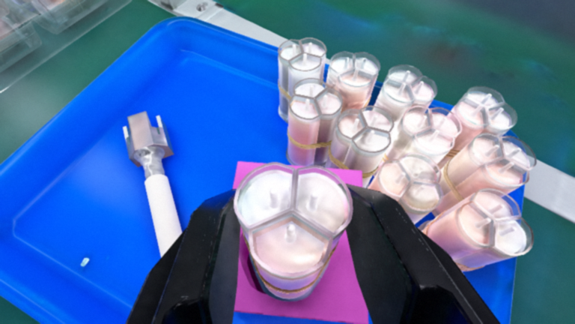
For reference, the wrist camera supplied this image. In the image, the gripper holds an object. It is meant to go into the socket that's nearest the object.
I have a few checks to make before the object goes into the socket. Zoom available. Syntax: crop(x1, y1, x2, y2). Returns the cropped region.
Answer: crop(210, 154, 380, 324)
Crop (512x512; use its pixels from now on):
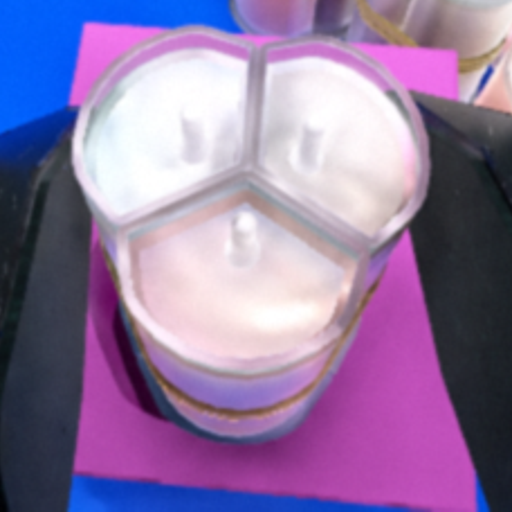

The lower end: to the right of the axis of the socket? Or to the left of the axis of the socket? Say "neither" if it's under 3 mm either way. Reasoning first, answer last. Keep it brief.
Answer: Lower end at (239, 310), socket at (201, 292)
Gap along the axis ≈ 1.5 mm
Pushed straight in, it lands at (239, 311)
Its miss has a component of 37.9 px to the right
Scale that way ≈ 6.16 px/mm
Offset = 37.9 / 6.16 = 6.2 mm
Answer: right

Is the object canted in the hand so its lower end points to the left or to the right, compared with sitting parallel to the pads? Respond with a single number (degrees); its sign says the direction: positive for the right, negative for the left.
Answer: +1

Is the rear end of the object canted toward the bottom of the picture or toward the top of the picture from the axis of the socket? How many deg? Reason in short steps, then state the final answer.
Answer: Lower end at (239, 310)
50 mm back along its center line: (245, 213)
If it were straight, that would be at (240, 223)
The difference has a component of 10.1 px toward the top of the picture
At about 9.12 px/mm, that's 10.1 / 9.12 = 1.1 mm
Its rear end leans asin(1.1 / 50) = 1° that way, so its lower end points toward the bottom of the picture
Answer: up, 1°

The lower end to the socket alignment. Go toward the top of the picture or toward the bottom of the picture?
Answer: up

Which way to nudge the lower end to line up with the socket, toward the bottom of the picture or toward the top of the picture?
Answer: up
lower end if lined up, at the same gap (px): (201, 290)
